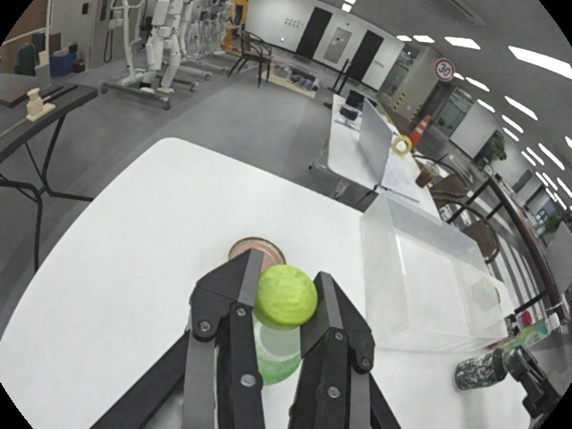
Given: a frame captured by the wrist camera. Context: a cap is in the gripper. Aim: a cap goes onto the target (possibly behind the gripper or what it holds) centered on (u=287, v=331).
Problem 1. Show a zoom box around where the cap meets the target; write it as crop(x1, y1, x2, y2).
crop(200, 240, 340, 380)
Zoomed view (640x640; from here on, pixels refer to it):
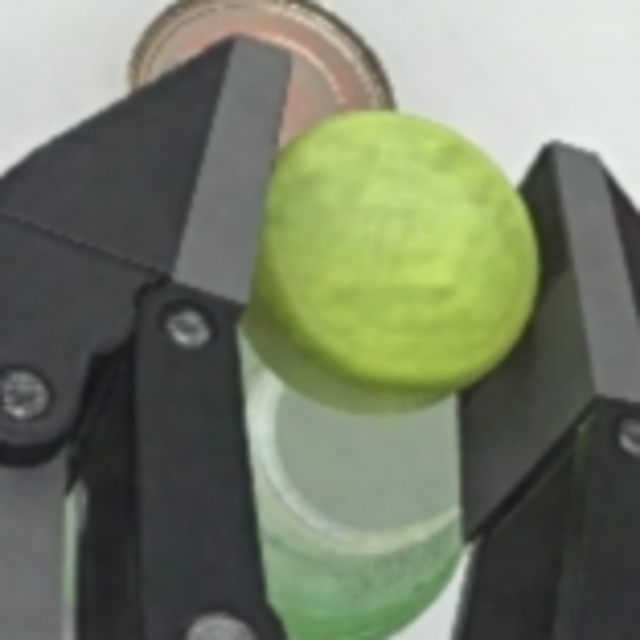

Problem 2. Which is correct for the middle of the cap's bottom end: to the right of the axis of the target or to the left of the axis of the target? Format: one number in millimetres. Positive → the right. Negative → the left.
-10.5

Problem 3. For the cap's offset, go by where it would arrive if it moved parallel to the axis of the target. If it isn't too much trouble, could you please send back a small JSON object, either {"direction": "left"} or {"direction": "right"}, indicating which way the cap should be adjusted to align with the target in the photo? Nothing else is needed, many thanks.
{"direction": "right"}

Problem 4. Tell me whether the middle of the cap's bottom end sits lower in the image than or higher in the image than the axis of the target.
Higher

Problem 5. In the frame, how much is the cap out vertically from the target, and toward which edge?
10.2 mm, toward the top edge
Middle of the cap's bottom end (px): (368, 276)
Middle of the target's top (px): (401, 416)
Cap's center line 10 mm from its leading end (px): (399, 245)
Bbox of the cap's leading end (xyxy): [223, 146, 502, 417]
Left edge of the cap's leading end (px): (223, 255)
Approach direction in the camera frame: [-0.34, 0.64, 0.68]
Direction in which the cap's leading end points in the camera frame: [-0.33, 0.62, 0.71]
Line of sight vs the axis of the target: 25 degrees
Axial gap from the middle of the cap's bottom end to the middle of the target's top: 18.0 mm
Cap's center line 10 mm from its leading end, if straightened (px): (401, 242)
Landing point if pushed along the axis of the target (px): (319, 327)
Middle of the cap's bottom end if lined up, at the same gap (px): (462, 377)
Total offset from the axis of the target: 14.6 mm
